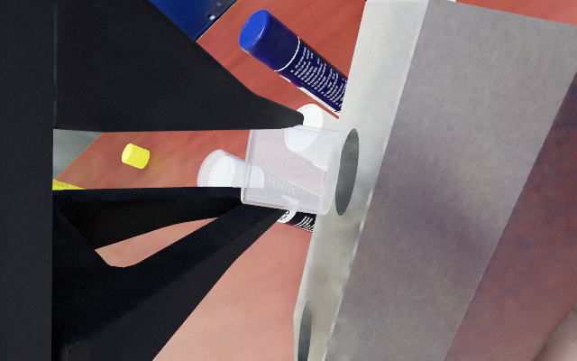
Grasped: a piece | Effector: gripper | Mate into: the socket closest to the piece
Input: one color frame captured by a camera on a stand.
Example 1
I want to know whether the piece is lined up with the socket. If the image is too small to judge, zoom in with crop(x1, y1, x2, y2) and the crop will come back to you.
crop(230, 90, 400, 260)
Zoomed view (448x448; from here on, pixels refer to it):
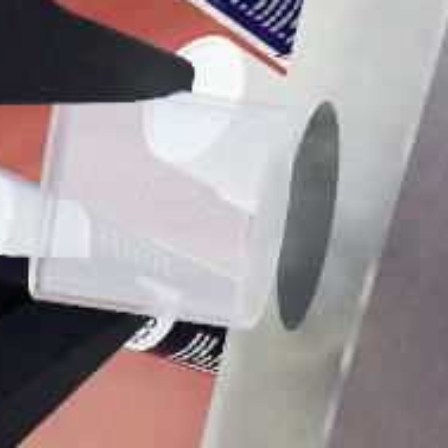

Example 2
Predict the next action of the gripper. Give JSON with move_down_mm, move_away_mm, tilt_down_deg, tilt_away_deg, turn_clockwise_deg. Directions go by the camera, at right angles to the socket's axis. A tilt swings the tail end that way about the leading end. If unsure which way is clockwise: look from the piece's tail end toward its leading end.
{"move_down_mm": -1.0, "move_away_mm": -1.3, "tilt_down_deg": 0, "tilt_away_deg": 0, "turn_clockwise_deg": 0}
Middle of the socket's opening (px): [305, 216]
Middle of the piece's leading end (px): [264, 219]
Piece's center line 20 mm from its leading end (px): [88, 191]
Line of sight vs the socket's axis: 78 degrees
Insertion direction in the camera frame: [0.99, 0.15, 0.07]
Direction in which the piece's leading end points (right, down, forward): [0.99, 0.15, 0.07]
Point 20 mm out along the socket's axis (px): [128, 187]

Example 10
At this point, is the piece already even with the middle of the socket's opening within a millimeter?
No
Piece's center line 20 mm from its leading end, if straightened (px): [88, 190]
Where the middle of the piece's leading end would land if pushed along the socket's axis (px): [301, 224]
